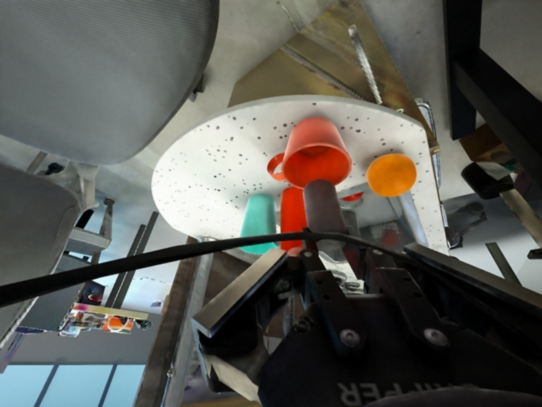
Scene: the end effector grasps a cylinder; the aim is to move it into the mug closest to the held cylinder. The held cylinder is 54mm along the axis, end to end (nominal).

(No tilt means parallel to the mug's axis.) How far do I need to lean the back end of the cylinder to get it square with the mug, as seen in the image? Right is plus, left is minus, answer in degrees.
-5°
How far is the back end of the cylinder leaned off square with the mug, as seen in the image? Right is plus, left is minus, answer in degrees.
5°
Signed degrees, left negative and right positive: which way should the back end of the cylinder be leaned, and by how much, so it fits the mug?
-5°
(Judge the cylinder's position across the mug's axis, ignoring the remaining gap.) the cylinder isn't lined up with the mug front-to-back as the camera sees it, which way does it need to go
forward, toward the camera
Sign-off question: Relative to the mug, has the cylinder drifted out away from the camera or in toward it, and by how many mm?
Out away from the camera, 12 mm
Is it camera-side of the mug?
No.
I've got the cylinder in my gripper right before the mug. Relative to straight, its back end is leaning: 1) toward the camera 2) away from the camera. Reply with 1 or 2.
1
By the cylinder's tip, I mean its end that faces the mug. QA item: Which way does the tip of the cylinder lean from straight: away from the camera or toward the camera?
The tip leans 3° away from the camera.
